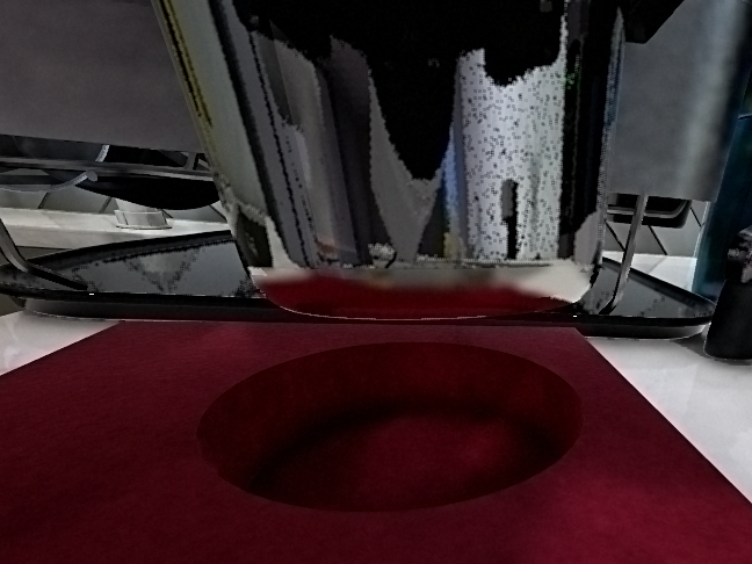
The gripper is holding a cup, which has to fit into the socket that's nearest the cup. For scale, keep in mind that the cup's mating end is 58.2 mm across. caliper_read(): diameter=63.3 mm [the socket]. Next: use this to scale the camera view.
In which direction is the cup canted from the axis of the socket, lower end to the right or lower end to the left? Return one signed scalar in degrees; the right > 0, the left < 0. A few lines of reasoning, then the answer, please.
Lower end at x=441, y=300
30 mm back along its center line: x=420, y=90
If it were straight, that would be at x=431, y=85
The difference has a component of 10.5 px to the left
At about 7.13 px/mm, that's 10.5 / 7.13 = 1.5 mm
Its upper end leans asin(1.5 / 30) = 3° that way, so its lower end points to the right
Answer: 3
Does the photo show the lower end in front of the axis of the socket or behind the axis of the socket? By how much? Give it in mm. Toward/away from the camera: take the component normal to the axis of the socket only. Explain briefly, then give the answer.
Lower end at x=441, y=300, socket at x=412, y=396
Gap along the axis ≈ 15.6 mm
Pushed straight in, it lands at x=444, y=380
Its miss has a component of 15.2 px away from the viewer
Scale that way ≈ 2.14 px/mm
Offset = 15.2 / 2.14 = 7.1 mm
Answer: 7.1 mm behind
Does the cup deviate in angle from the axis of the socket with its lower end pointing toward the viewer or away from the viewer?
toward
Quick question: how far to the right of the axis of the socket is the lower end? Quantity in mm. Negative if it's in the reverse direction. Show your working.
Lower end at x=441, y=300, socket at x=412, y=396
Gap along the axis ≈ 15.6 mm
Pushed straight in, it lands at x=444, y=380
Its miss has a component of 32.7 px to the right
Scale that way ≈ 5.36 px/mm
Offset = 32.7 / 5.36 = 6.1 mm
Answer: 6.1
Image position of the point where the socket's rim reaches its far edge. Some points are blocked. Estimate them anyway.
x=413, y=341
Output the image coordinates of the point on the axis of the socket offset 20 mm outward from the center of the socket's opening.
x=402, y=281
